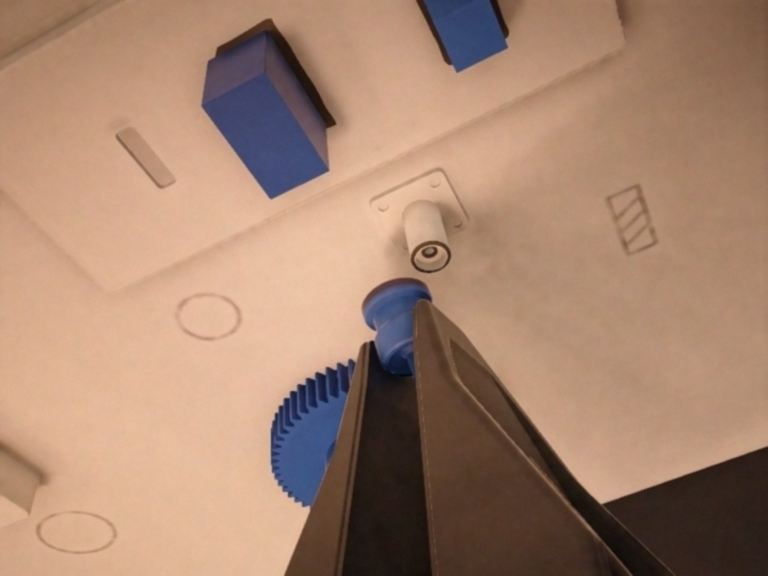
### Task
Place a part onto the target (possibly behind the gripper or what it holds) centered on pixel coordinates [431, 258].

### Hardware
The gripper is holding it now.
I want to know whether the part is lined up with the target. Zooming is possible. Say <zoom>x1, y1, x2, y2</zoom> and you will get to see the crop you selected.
<zoom>260, 170, 480, 390</zoom>
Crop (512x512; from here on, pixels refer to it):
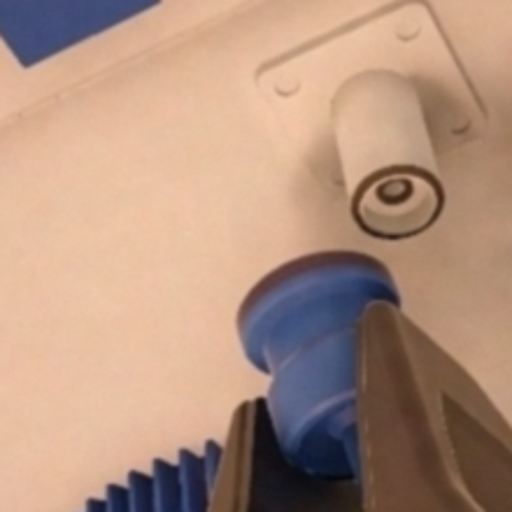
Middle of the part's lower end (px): (313, 301)
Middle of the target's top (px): (398, 205)
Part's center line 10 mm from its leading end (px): (346, 390)
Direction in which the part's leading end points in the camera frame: [-0.27, -0.75, 0.60]
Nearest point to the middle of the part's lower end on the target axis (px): (405, 237)
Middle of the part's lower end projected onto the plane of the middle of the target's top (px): (308, 269)
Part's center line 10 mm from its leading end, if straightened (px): (327, 379)

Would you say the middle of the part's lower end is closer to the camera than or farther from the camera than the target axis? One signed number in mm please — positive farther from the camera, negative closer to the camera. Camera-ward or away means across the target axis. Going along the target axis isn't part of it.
+5.3

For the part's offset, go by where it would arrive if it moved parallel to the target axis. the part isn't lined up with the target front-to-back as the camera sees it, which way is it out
back, away from the camera

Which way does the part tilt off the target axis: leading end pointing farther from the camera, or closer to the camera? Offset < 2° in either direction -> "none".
Closer

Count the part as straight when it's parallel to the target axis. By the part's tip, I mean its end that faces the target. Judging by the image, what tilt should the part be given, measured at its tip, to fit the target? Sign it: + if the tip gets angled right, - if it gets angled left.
8°

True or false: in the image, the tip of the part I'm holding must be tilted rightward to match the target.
True

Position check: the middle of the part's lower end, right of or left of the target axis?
Left

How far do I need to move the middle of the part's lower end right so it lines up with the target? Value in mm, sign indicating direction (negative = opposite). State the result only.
+9.1
